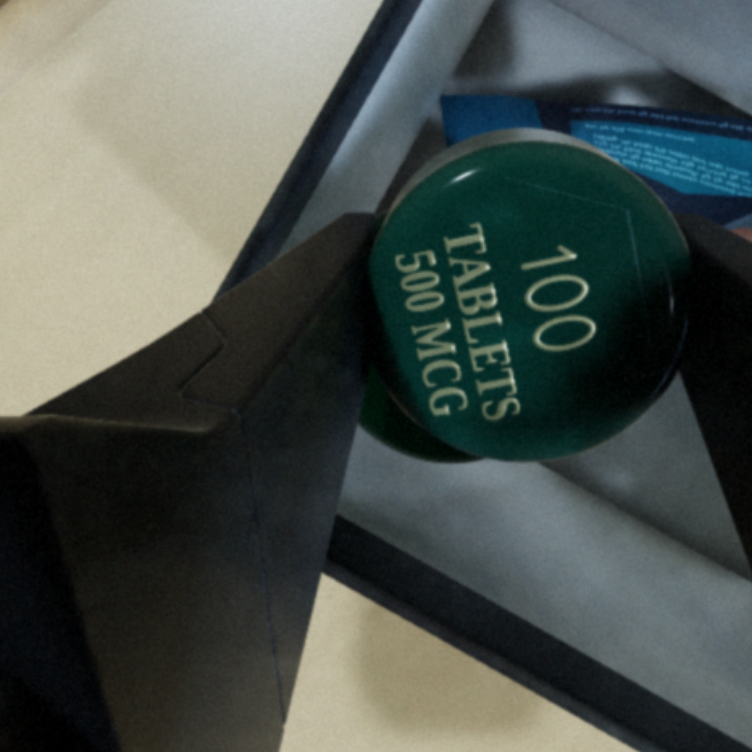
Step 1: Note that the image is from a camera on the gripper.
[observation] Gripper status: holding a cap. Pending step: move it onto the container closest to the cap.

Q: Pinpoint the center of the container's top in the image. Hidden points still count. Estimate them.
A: x=444, y=356
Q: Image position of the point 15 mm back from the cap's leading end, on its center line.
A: x=530, y=305
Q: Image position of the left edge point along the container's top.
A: x=342, y=357
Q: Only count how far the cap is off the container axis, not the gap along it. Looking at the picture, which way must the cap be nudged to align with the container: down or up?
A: Down
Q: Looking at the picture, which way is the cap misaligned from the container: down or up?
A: Up
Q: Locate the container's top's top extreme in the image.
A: x=444, y=255
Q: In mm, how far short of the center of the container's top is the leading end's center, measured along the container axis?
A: Can't tell exactly when looking along the axis: about 4 to 18 mm. A side view would settle it.
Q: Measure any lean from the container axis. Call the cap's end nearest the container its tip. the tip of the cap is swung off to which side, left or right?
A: left
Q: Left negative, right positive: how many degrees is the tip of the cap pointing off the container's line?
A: -2°
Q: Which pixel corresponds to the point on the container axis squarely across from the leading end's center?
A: x=438, y=376
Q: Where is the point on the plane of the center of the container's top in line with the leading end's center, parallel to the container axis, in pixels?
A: x=517, y=260
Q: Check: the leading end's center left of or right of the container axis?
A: Right
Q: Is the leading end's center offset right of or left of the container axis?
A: Right
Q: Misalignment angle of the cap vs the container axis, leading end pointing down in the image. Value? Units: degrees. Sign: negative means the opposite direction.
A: -11
